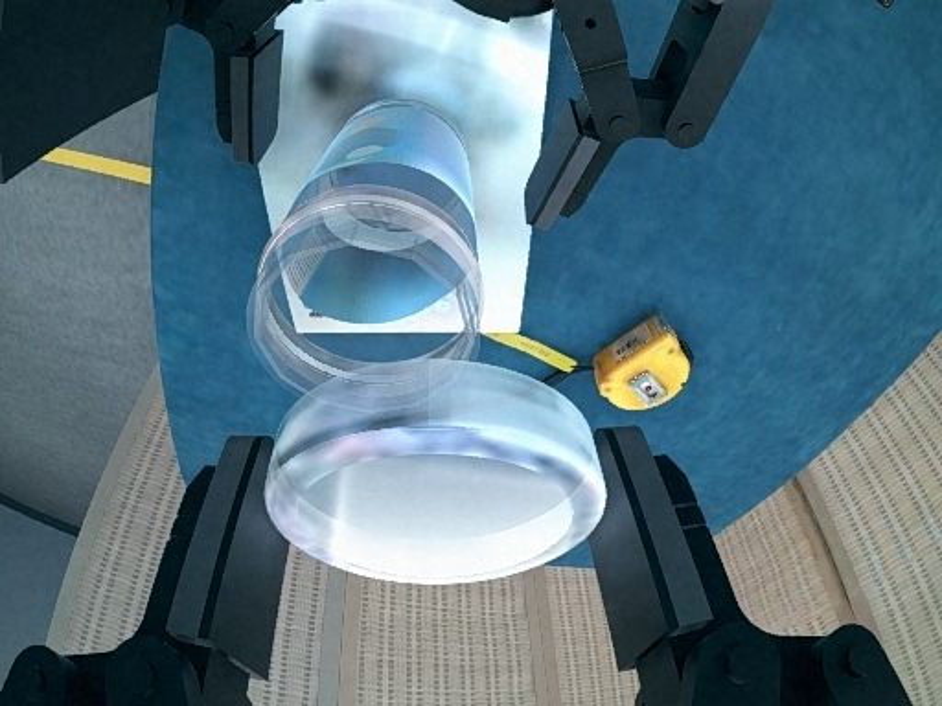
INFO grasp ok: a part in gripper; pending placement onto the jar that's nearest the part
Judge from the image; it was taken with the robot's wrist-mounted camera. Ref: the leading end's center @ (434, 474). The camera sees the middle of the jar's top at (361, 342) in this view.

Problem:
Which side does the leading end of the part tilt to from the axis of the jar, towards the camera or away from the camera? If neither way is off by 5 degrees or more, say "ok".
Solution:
ok
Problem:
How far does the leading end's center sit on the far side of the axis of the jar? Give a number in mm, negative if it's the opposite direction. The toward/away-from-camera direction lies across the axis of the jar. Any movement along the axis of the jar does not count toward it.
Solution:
1
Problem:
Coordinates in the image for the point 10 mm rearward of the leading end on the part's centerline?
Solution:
(434, 525)
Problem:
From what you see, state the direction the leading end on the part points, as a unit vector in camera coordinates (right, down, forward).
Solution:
[-0.05, -0.68, 0.73]
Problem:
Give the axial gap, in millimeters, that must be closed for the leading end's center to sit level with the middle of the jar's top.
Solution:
31 mm
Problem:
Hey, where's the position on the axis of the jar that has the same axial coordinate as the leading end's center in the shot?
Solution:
(340, 464)
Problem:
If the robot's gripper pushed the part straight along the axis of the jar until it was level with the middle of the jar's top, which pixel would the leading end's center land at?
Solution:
(436, 352)
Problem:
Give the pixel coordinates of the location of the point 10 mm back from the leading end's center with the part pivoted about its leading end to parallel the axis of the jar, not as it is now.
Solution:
(434, 526)
